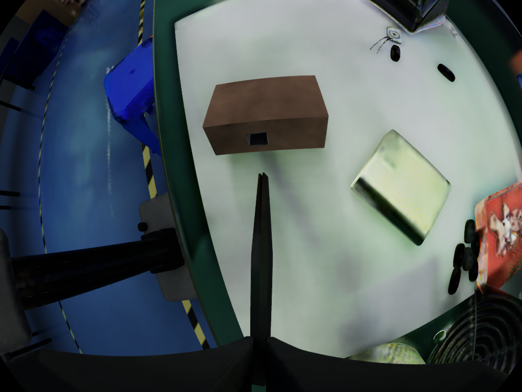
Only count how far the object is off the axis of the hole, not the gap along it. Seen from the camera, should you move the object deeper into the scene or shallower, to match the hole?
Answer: Deeper

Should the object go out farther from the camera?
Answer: Yes

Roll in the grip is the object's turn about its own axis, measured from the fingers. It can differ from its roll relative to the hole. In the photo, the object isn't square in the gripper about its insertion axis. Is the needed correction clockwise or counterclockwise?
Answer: Clockwise

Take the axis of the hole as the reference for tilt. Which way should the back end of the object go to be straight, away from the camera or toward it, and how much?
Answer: Toward the camera, 5 degrees.

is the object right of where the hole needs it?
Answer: yes
